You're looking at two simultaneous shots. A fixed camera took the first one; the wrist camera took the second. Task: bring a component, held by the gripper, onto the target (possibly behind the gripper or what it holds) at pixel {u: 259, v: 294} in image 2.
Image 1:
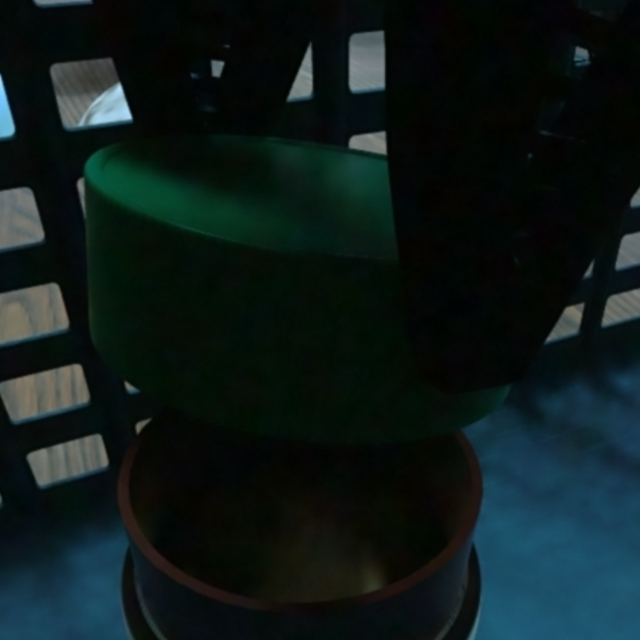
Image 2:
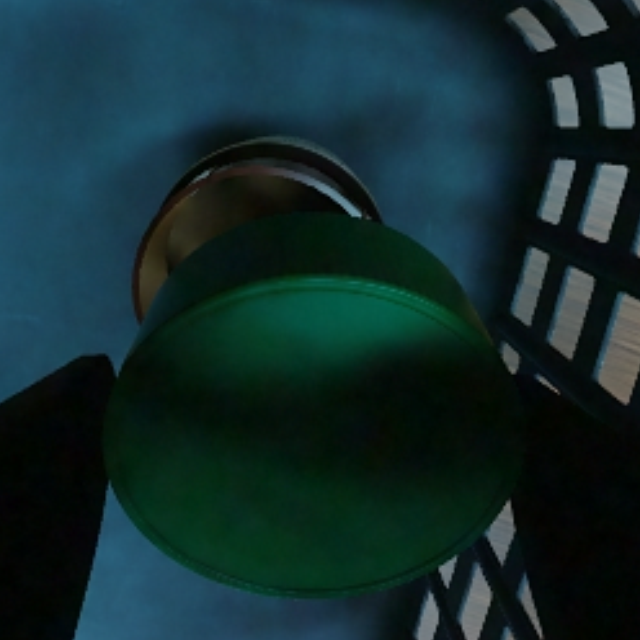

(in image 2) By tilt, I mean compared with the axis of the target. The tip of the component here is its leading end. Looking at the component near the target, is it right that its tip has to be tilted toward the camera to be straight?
No

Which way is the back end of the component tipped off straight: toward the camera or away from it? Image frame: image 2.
The back end is tipped away from the camera.

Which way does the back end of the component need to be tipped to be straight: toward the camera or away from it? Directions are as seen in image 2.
The back end needs to be tipped toward the camera.

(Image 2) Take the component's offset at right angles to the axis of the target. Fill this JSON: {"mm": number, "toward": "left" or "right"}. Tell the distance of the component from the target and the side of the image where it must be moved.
{"mm": 12.8, "toward": "left"}

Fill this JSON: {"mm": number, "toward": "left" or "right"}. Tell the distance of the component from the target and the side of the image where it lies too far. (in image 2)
{"mm": 12.8, "toward": "right"}

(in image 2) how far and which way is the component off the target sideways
12.8 mm right

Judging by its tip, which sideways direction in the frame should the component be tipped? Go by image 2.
Right

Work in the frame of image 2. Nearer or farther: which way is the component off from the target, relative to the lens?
Farther
